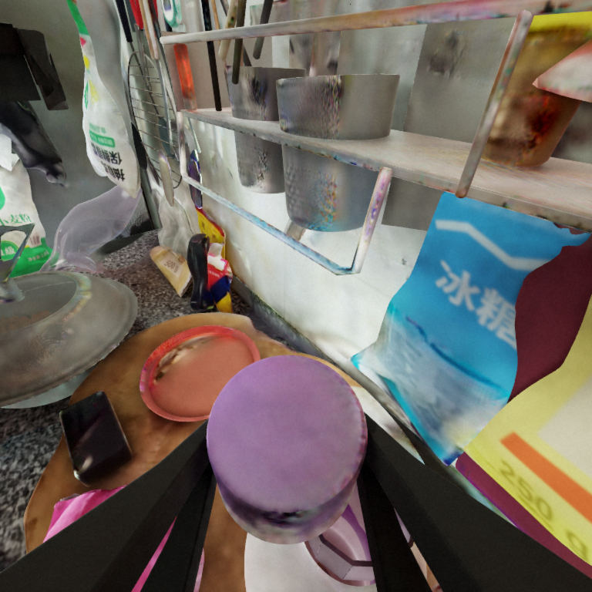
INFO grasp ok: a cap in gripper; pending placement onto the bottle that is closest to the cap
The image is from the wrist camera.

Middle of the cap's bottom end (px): (287, 454)
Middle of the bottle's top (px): (360, 491)
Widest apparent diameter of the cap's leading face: 153 px
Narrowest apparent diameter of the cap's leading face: 140 px
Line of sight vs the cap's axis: 20 degrees
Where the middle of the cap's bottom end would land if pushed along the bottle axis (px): (286, 472)
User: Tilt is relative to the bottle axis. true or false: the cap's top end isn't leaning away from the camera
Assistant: true
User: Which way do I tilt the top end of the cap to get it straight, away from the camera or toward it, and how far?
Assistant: Away from the camera, 3 degrees
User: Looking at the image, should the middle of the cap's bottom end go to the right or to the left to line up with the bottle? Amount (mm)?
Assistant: 28.2 mm right
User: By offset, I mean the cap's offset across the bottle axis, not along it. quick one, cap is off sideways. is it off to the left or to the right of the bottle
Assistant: to the left
